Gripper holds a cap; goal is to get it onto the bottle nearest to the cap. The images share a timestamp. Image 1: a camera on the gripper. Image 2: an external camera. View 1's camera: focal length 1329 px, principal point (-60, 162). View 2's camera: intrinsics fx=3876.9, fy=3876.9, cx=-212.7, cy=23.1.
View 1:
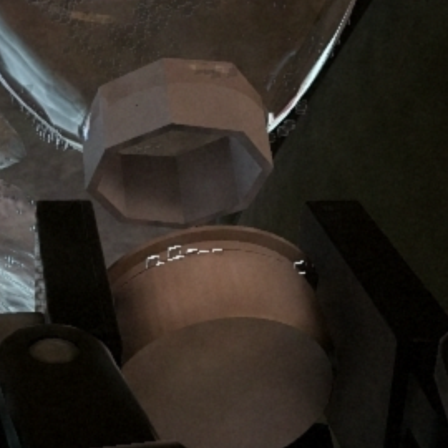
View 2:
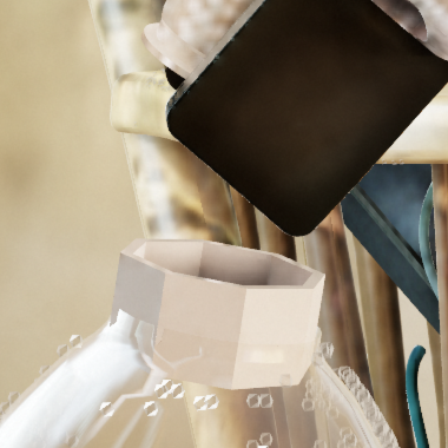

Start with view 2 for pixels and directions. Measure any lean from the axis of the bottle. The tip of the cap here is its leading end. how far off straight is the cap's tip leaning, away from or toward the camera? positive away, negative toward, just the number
+3.1°

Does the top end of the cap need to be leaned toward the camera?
No

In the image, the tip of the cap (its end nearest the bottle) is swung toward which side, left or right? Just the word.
left

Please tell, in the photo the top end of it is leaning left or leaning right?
right

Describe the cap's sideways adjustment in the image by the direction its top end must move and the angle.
Left, 15.7°

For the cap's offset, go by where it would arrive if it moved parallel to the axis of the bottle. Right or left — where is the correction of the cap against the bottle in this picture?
Left

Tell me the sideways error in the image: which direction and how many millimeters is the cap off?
Right, 1 mm
